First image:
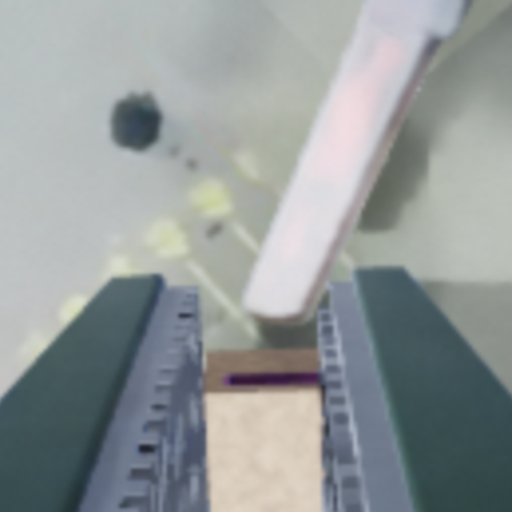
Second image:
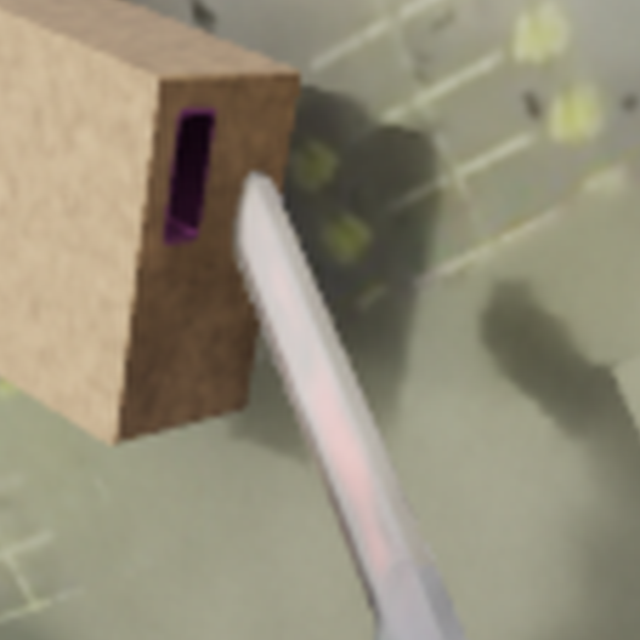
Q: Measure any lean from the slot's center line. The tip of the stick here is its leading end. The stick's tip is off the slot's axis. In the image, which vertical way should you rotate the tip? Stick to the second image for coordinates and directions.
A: Down

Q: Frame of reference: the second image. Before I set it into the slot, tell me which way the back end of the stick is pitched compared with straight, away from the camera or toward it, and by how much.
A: Toward the camera by 16°

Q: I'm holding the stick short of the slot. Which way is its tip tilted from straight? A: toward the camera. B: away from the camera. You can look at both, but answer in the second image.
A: B

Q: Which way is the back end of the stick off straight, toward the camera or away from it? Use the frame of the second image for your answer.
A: Toward the camera, by 16°.

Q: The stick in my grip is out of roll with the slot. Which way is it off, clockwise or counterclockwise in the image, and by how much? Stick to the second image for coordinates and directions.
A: Counterclockwise, by 9°.
